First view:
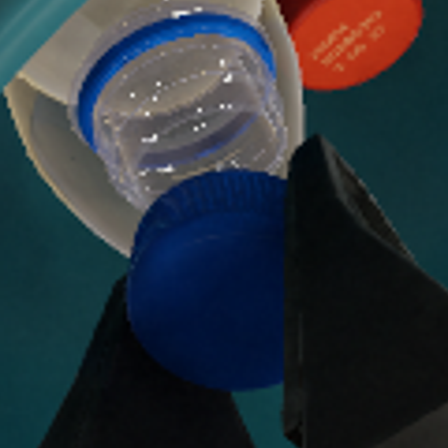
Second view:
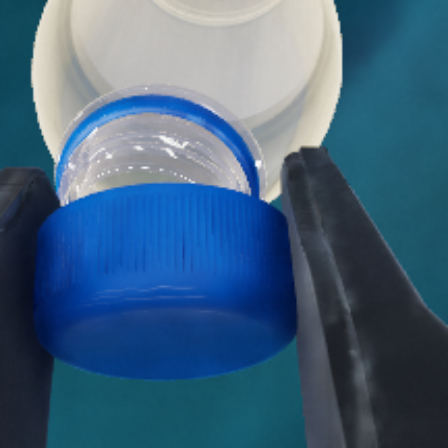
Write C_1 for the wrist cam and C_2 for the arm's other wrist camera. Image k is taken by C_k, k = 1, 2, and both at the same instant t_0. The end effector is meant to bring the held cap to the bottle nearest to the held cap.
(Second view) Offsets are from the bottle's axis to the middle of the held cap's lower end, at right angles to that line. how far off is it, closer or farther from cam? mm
closer, 8 mm
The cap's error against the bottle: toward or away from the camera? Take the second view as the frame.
Toward
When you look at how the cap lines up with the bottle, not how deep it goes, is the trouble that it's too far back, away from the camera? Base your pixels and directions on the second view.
No
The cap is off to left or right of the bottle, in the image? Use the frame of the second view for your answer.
Right
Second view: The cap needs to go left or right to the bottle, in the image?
Left
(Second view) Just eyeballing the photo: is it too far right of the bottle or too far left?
It's too far right.
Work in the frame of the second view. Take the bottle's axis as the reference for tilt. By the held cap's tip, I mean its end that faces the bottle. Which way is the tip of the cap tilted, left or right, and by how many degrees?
Left, 12 degrees
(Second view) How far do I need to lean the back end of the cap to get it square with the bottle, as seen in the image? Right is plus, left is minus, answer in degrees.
-12°
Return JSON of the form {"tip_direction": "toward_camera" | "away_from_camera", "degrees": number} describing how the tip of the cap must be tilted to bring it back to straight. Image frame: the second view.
{"tip_direction": "away_from_camera", "degrees": 28}
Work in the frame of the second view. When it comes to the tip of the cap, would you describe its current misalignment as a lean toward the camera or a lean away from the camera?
Toward
